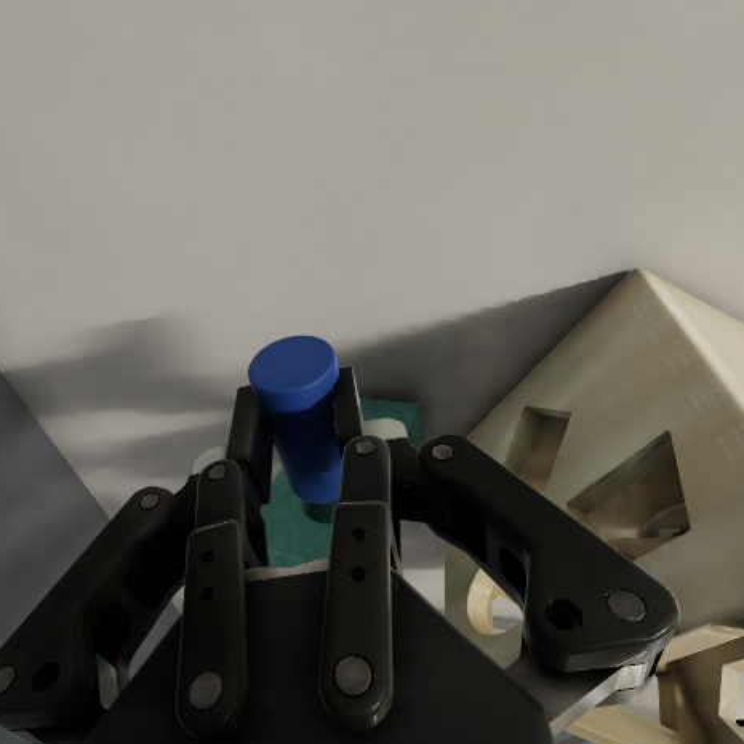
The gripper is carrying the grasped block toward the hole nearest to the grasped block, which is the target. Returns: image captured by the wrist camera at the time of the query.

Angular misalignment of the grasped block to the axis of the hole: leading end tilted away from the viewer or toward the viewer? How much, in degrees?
Away, 4.9°
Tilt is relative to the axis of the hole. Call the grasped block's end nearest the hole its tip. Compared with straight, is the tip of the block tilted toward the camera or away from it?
The tip is tilted 4.9° away from the camera.
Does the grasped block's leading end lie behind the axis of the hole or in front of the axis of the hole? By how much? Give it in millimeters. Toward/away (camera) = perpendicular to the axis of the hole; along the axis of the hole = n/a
In front, 6.9 mm
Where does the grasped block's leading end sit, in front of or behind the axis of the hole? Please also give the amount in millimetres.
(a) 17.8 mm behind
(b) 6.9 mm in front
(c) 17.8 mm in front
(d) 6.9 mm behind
b
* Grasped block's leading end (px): (324, 474)
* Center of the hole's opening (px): (333, 495)
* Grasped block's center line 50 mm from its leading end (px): (297, 383)
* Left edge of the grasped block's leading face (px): (289, 484)
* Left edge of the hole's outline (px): (300, 505)
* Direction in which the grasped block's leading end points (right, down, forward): [0.21, 0.71, 0.67]
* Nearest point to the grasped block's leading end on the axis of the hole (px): (323, 462)
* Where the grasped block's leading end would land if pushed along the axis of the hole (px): (334, 508)
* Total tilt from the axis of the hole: 4.9°
